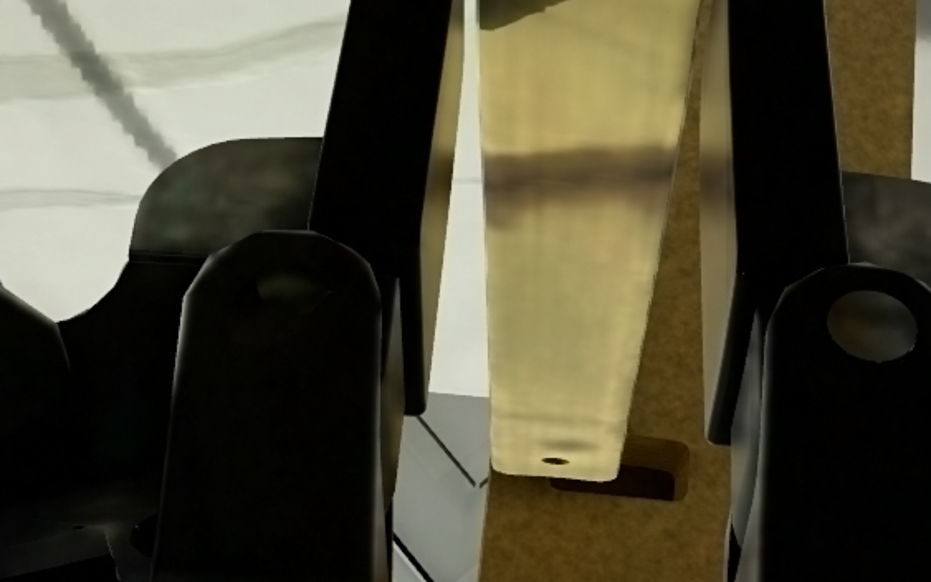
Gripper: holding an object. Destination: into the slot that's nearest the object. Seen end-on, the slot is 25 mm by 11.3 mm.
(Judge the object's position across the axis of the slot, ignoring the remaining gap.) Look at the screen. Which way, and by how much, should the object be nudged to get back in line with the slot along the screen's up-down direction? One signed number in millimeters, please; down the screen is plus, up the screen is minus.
+1 mm

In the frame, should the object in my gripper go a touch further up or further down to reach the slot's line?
down

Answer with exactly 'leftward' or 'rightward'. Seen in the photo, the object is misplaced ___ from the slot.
leftward

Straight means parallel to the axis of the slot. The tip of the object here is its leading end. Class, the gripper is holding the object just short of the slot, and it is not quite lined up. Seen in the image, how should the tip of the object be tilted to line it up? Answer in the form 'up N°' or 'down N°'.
up 4°
